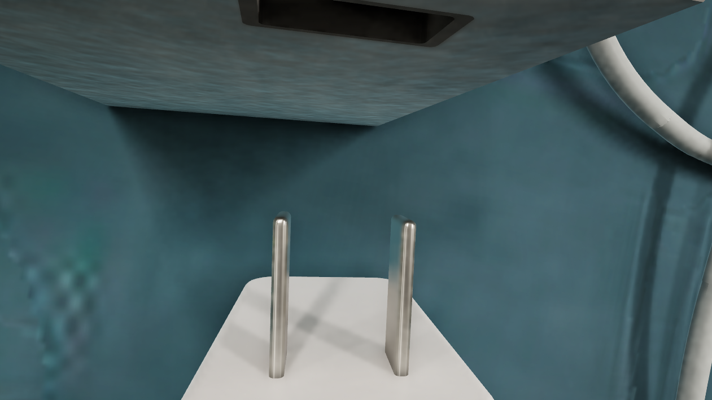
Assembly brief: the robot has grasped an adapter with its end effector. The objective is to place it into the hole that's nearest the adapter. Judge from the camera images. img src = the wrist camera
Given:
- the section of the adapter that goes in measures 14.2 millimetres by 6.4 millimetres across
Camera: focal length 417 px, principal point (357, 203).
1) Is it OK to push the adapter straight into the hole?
No. Turn the adapter 5.5 deg clockwise, as seen from its tail end. Move the adapter 9.0 mm toward the camera. Then slide it straight in.

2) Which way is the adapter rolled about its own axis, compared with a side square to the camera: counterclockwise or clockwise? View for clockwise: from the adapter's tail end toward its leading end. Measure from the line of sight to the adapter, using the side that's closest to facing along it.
clockwise
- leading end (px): (343, 215)
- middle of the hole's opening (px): (352, 20)
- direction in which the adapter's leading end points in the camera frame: [0.04, -1.00, -0.07]
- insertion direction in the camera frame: [0.05, -1.00, -0.07]
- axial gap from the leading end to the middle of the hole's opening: 16.7 mm
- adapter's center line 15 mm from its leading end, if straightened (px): (337, 353)
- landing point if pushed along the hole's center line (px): (351, 52)
